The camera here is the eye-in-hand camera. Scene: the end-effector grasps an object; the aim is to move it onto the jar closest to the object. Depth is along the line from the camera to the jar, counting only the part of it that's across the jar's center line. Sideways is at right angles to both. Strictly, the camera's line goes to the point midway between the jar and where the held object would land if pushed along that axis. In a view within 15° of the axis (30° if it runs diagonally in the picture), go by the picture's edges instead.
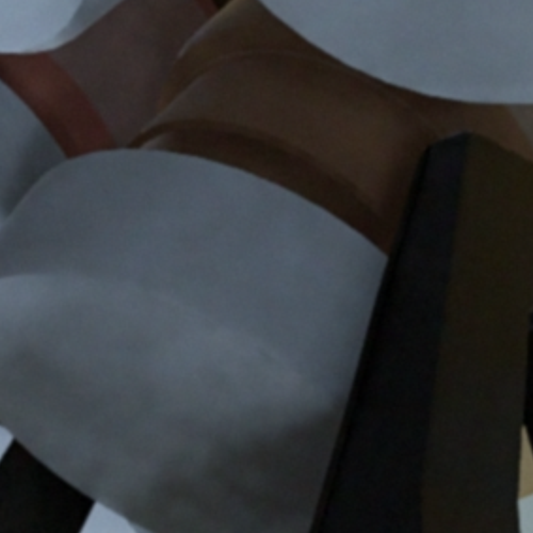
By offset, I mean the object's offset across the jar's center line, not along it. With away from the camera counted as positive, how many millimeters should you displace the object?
2.1 mm
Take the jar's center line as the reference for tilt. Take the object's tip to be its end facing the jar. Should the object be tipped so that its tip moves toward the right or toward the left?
Its tip should move toward the right.
